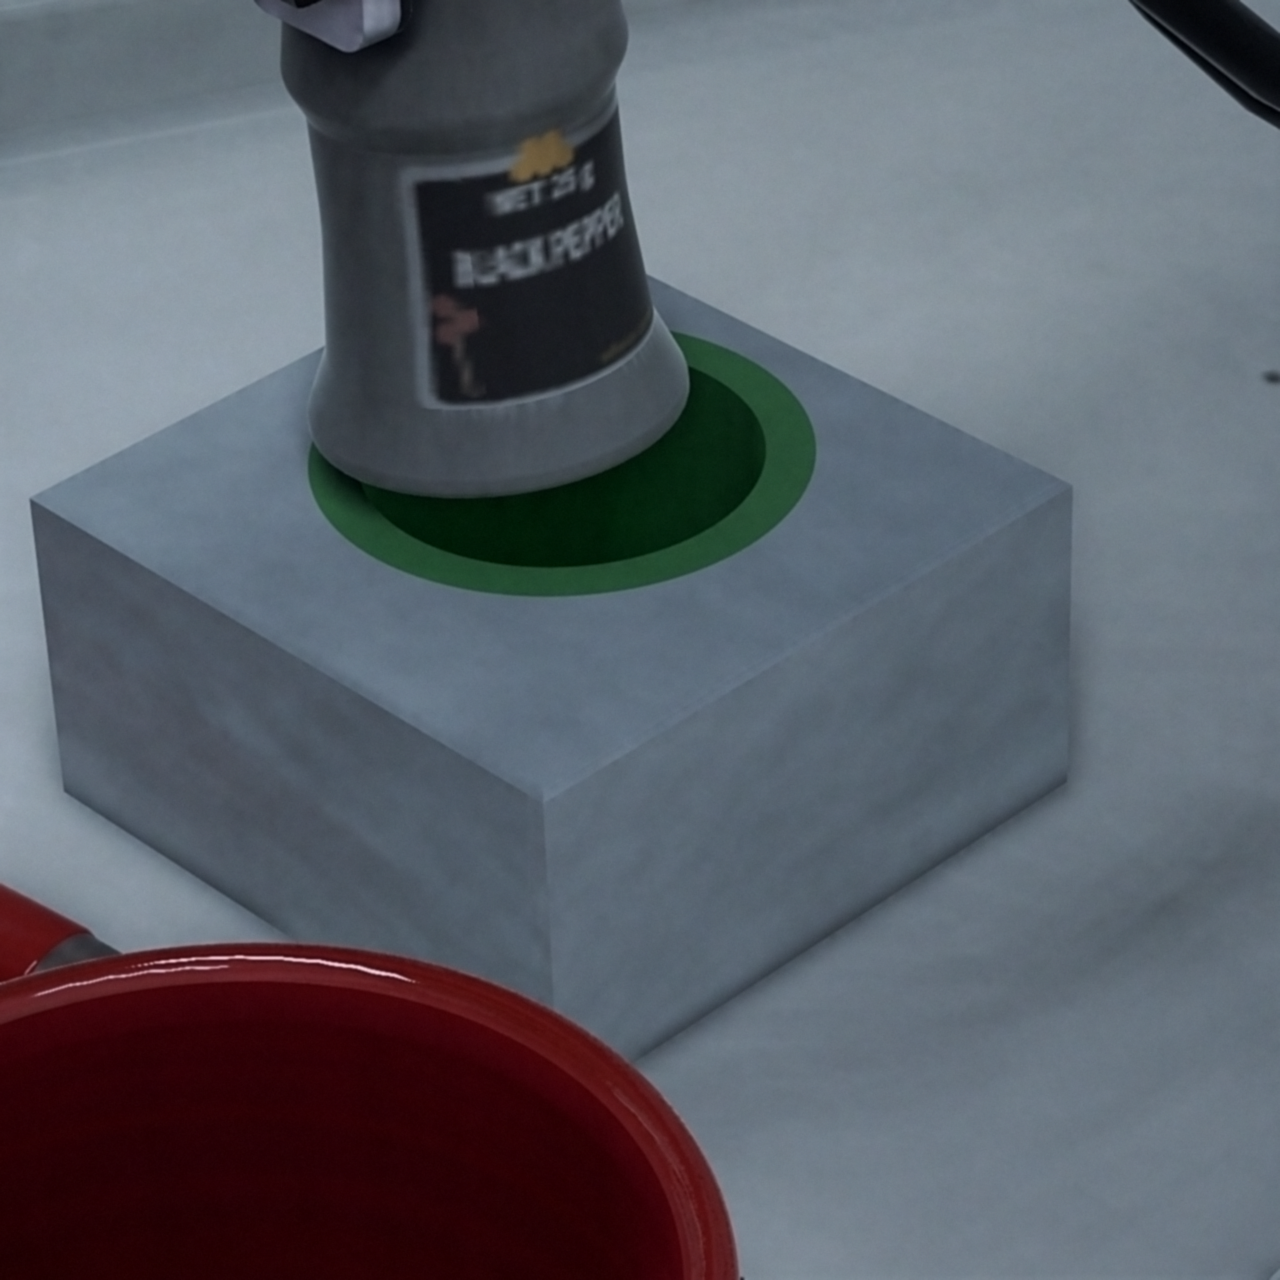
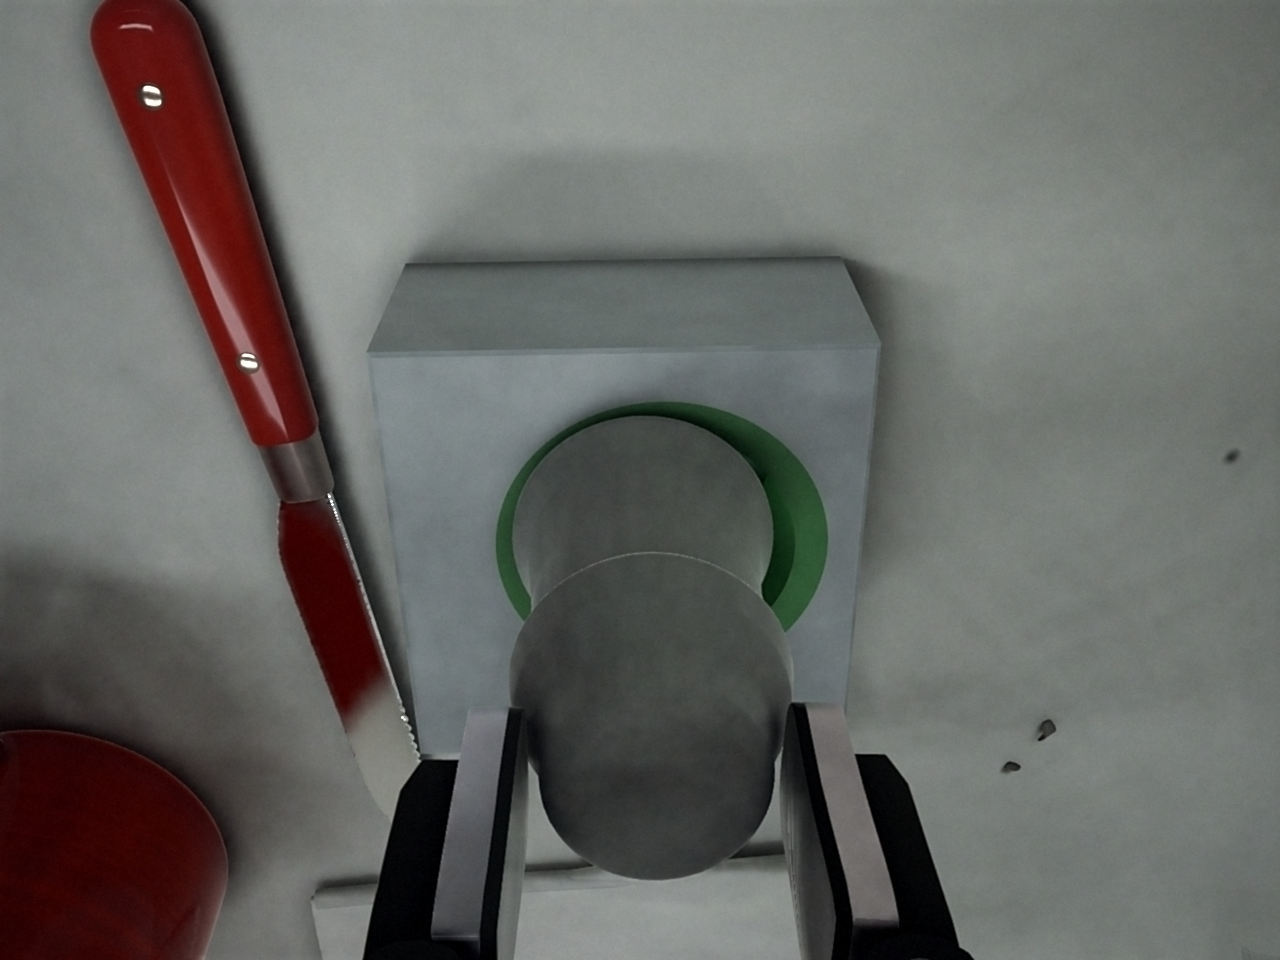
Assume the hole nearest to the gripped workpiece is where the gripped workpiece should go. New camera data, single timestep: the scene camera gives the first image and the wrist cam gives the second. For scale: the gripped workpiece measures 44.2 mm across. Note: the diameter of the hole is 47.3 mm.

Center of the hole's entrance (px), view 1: x=561, y=453
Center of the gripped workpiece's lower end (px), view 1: x=499, y=408
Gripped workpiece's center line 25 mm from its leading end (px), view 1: x=475, y=213
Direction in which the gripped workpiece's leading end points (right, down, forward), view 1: [0.10, 0.86, 0.50]
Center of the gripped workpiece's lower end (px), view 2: x=642, y=534
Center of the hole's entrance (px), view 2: x=662, y=550
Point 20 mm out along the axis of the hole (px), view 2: x=665, y=617
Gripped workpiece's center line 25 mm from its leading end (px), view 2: x=647, y=607
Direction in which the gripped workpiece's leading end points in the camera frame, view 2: [-0.02, -0.40, 0.91]
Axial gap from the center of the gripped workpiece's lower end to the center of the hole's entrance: 4.8 mm
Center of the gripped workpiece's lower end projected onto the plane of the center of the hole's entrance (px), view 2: x=642, y=519
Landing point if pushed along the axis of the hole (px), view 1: x=501, y=444
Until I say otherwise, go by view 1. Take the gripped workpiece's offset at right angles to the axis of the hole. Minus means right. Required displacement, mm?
-6.9 mm
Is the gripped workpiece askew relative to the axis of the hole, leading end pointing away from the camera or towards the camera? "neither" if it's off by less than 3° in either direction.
Towards
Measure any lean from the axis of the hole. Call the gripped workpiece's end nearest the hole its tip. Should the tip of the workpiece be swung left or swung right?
It should be swung left.
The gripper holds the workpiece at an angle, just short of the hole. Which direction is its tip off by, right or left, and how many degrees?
Right, 4 degrees
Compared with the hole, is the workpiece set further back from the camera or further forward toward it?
Further back
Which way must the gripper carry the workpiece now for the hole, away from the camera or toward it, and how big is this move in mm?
Toward the camera, 2.6 mm.
